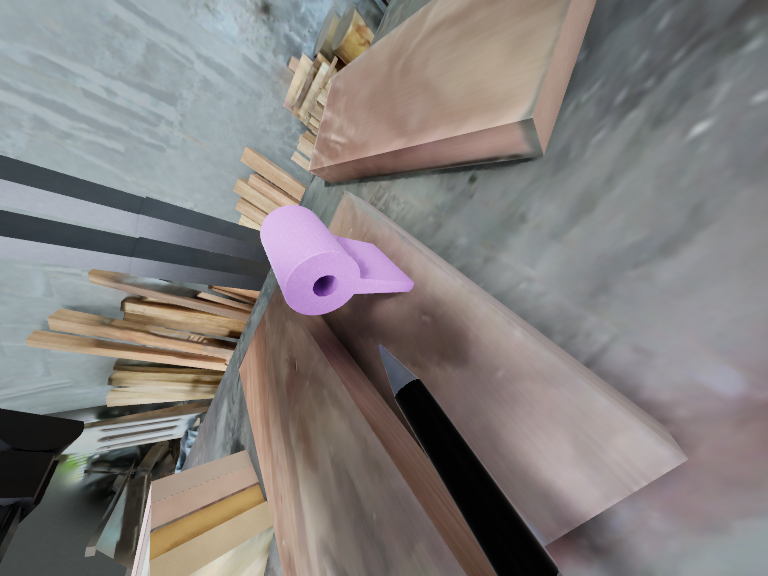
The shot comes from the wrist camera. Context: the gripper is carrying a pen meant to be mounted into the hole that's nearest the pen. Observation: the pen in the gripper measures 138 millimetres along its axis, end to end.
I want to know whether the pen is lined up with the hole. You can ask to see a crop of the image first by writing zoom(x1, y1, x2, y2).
zoom(240, 180, 510, 450)
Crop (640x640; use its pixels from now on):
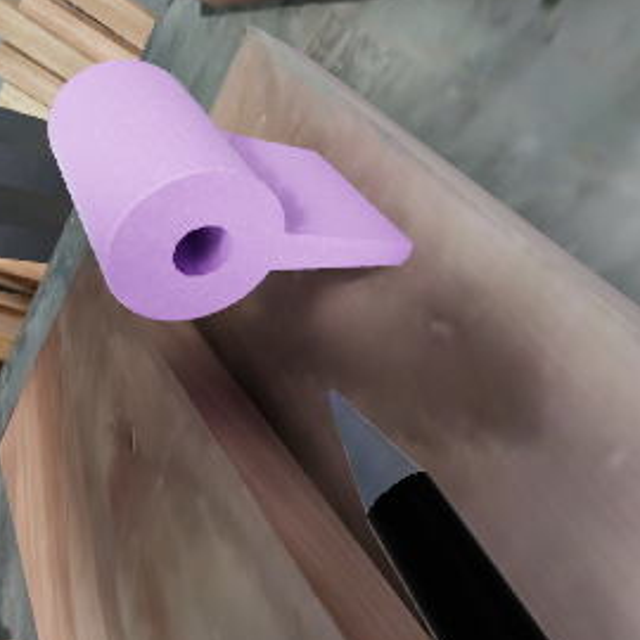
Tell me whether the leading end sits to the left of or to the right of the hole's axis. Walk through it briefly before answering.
Leading end at (329, 392), hole at (203, 251)
Gap along the axis ≈ 28.6 mm
Pushed straight in, it lands at (230, 247)
Its miss has a component of 24.5 px to the right
Scale that way ≈ 7.01 px/mm
Offset = 24.5 / 7.01 = 3.5 mm
Final answer: Right
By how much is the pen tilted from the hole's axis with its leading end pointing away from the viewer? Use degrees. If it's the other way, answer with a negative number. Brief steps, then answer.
If it were straight, the pen would be seen about 63° from end-on
It's seen about 59° from end-on
Its back end leans 63 - 59 = 4° toward the viewer, so its leading end points away from the viewer
Final answer: 4
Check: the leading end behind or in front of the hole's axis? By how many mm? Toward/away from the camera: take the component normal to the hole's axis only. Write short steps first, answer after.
Leading end at (329, 392), hole at (203, 251)
Gap along the axis ≈ 28.6 mm
Pushed straight in, it lands at (230, 247)
Its miss has a component of 10.5 px away from the viewer
Scale that way ≈ 5.02 px/mm
Offset = 10.5 / 5.02 = 2.1 mm
Final answer: 2.1 mm behind
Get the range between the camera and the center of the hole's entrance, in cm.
7.8 cm
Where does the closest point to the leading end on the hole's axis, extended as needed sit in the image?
(299, 403)
